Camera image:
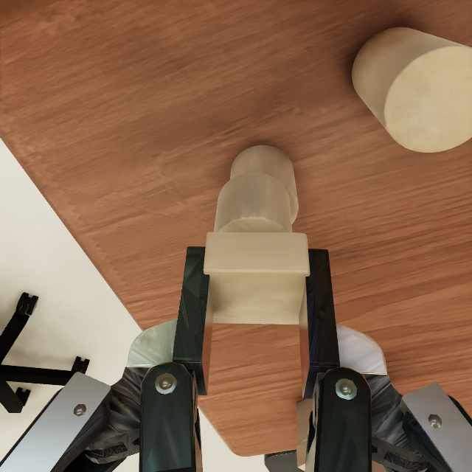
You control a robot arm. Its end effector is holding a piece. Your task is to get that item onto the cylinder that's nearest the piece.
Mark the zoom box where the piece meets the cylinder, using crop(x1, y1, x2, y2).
crop(140, 120, 340, 320)
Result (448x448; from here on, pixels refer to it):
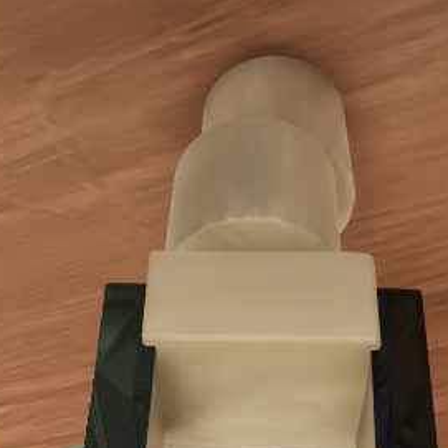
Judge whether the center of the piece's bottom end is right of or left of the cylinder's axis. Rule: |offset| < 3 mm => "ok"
ok
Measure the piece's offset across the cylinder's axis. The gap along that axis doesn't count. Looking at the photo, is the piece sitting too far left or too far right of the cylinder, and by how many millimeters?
Too far right, 2 mm
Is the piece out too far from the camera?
No
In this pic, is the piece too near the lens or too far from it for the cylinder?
Too near
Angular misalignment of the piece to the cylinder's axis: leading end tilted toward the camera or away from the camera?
toward
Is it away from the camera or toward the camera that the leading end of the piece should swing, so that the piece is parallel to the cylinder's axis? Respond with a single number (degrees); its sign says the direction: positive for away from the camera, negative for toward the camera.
11.6
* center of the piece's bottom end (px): (262, 316)
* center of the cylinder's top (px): (251, 290)
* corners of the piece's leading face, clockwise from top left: (149, 247), (377, 248), (361, 375), (164, 373)
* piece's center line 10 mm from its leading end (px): (262, 374)
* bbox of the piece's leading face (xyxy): [149, 247, 377, 375]
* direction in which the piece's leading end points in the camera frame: [0.03, -0.76, 0.65]
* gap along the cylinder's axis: 15 mm
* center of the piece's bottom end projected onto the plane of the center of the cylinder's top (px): (262, 249)
